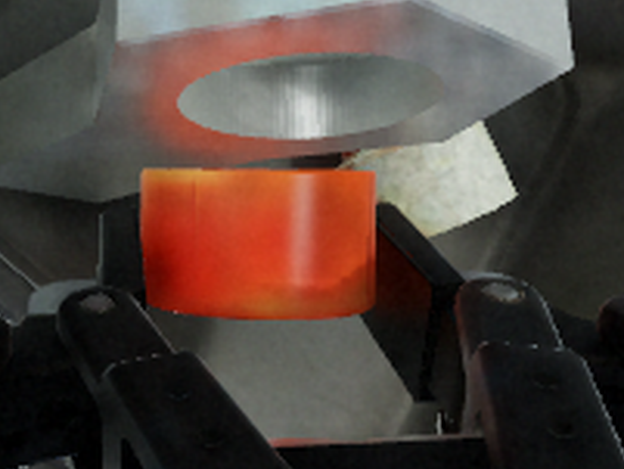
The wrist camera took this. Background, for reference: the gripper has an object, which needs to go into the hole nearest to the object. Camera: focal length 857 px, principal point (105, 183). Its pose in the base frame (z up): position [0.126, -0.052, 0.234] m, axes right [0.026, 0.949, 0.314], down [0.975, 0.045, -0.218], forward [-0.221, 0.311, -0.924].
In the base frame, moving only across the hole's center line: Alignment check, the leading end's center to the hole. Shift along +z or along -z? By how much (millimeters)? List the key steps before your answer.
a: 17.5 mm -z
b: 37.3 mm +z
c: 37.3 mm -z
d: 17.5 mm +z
Move right ≈ 9.2 mm, along [0.04, 0.87, 0.50]
Move to the far side ≈ -14.8 mm, along [0.02, 0.50, -0.87]
z: 9.2 × 0.5 + -14.8 × -0.87 = 17.5 mm
=> d
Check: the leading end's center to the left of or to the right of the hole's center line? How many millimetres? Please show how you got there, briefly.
Leading end at (256, 169), hole at (306, 101)
Gap along the axis ≈ 7.9 mm
Pushed straight in, it lands at (255, 129)
Its miss has a component of 52.2 px left
Scale that way ≈ 5.69 px/mm
Offset = 52.2 / 5.69 = 9.2 mm
=> Left, 9.2 mm
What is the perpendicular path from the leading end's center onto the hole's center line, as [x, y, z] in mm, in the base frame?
[0.0, 0.6, 17.4]
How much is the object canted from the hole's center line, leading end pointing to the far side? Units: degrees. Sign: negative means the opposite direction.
-15
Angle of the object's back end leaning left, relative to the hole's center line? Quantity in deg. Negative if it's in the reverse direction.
2
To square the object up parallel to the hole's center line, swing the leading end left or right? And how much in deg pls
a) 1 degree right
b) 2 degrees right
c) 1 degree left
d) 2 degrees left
d
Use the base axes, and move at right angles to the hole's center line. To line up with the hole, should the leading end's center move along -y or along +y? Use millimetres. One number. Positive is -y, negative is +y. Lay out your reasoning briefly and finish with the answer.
Move right ≈ 9.2 mm, along [0.04, 0.87, 0.50]
Move to the far side ≈ -14.8 mm, along [0.02, 0.50, -0.87]
y: 9.2 × 0.87 + -14.8 × 0.5 = 0.6 mm
=> -0.6
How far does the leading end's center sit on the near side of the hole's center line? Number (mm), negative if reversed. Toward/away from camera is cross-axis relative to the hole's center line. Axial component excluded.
-14.8
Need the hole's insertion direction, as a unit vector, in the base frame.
[-1.00, 0.05, 0.00]
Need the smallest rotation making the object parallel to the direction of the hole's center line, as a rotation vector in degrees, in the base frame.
[-1, -14, -5]
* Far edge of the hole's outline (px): (304, 138)
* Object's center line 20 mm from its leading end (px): (255, 276)
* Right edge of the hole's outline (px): (443, 94)
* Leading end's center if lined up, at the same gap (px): (308, 146)
